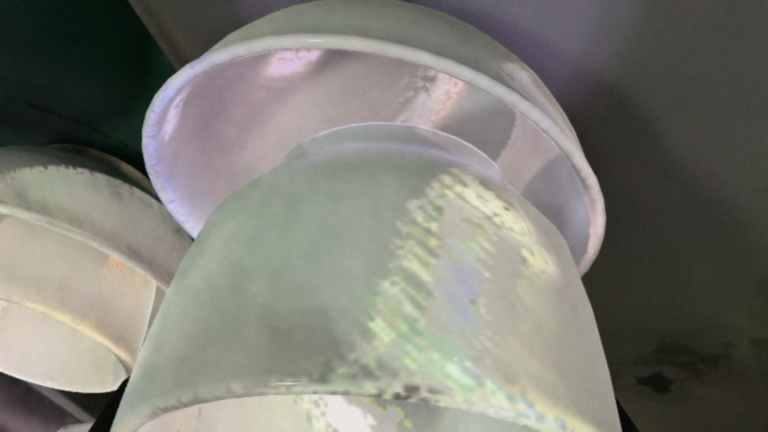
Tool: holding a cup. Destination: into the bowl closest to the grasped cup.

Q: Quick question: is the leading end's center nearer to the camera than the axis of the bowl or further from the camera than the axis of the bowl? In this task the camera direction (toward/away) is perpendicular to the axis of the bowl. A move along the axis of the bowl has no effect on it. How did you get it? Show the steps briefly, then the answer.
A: Leading end at (391, 201), bowl at (366, 213)
Gap along the axis ≈ 6.1 mm
Pushed straight in, it lands at (397, 173)
Its miss has a component of 46.3 px nearer to the camera
Scale that way ≈ 3.15 px/mm
Offset = 46.3 / 3.15 = 14.7 mm
=> Nearer
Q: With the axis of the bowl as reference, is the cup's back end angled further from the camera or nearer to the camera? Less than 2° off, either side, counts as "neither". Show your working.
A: Leading end at (391, 201)
30 mm back along its center line: (377, 360)
If it were straight, that would be at (353, 357)
The difference has a component of 1.8 px nearer to the camera
At about 2.75 px/mm, that's 1.8 / 2.75 = 0.7 mm
Its back end leans asin(0.7 / 30) = 1° that way, so its leading end points further from the camera
=> neither
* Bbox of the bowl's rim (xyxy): [153, 51, 589, 322]
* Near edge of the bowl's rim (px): (401, 61)
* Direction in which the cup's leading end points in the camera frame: [0.07, -0.82, 0.57]
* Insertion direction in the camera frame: [0.20, -0.81, 0.56]
